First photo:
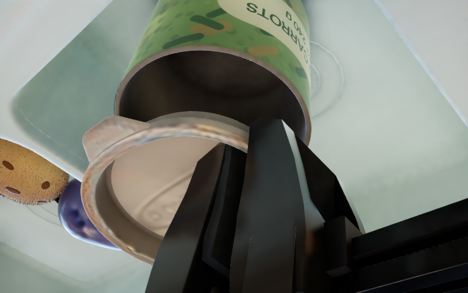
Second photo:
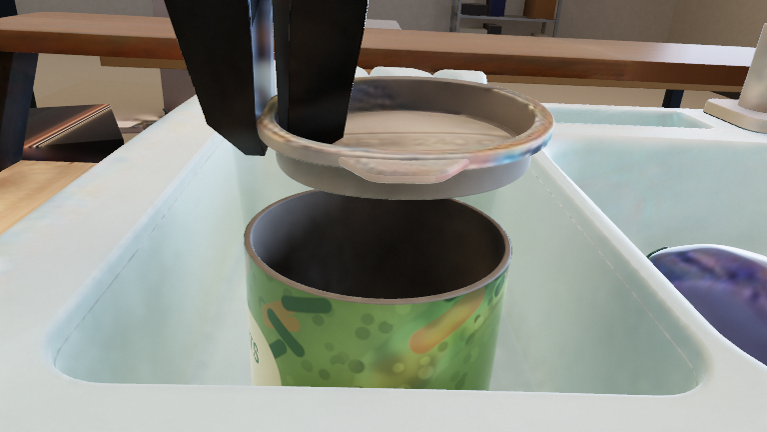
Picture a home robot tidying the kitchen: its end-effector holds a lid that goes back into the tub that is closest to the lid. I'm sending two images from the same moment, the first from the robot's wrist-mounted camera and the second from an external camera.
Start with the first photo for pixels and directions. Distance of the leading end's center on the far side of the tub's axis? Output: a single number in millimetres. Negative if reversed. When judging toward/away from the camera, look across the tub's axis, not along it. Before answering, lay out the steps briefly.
The first photo: leading end at (198, 187), tub at (211, 130)
The second photo: leading end at (403, 150), tub at (378, 230)
Let g be the gap along the axis, d the offset away from the first photo's camera, and s the offset to the right in the first photo
s ≈ -0.5 mm
In the first photo it looks 17.3 mm out along the axis: 0.7 g + 0.71 d = 17.3
In the second photo it looks 4.6 mm across the axis (right is positive): 0.77 d - 0.64 s = 4.6
Solving: g = 19.1 mm, d = 5.6 mm
=> 5.6

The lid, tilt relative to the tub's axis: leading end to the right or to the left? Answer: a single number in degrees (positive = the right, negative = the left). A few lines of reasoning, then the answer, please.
Leading end at (198, 187)
10 mm back along its center line: (192, 213)
If it were straight, that would be at (192, 214)
The difference has a component of 0.5 px to the left
At about 3.58 px/mm, that's 0.5 / 3.58 = 0.1 mm
Its back end leans asin(0.1 / 10) = 1° that way, so its leading end points to the right
=> 1

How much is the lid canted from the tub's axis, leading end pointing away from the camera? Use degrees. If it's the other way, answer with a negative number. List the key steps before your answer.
If it were straight, the lid would be seen about 52° from end-on
It's seen about 48° from end-on
Its back end leans 52 - 48 = 4° nearer to the camera, so its leading end points further from the camera
=> 4

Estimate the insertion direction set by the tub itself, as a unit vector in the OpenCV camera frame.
[0.11, -0.71, 0.70]

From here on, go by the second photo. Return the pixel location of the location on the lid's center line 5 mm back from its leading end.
(403, 129)

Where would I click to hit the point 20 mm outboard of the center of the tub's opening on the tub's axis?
(382, 149)

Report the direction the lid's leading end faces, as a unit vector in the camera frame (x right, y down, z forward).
[-0.01, 0.89, 0.45]

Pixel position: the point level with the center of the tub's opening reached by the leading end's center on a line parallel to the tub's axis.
(397, 225)

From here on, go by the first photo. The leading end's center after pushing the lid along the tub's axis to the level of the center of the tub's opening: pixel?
(207, 142)

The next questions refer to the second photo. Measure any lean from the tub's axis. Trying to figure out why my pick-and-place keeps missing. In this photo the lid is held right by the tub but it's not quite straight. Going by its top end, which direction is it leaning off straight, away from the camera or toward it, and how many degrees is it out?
Toward the camera, 3°

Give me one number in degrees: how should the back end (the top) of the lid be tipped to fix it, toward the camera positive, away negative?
-3°
